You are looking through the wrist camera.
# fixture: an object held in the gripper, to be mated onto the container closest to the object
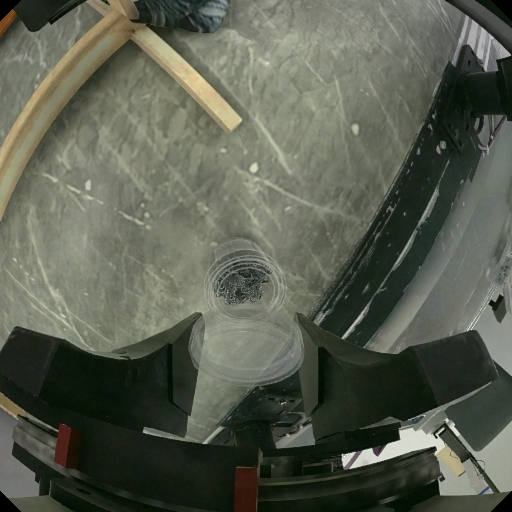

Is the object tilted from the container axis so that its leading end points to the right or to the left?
right
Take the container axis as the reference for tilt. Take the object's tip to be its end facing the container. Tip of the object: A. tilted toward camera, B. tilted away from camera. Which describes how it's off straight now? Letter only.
A
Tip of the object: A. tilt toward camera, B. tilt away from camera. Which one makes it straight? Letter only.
B
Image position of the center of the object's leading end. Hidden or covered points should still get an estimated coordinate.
(246, 342)
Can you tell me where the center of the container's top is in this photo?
(246, 294)
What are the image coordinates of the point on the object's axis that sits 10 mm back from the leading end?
(245, 357)
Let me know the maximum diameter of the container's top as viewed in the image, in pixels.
69 px
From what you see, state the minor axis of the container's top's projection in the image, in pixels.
58 px
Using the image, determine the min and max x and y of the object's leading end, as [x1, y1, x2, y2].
[192, 302, 301, 370]
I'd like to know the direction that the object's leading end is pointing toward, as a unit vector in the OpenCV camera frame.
[0.01, -0.52, 0.85]
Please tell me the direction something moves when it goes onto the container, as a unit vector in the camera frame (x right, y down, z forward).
[-0.21, -0.36, 0.91]
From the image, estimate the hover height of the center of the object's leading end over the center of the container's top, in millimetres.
47.4 mm
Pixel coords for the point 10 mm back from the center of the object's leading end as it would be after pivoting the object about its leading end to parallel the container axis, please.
(250, 355)
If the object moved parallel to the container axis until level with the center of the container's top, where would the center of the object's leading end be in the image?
(234, 297)
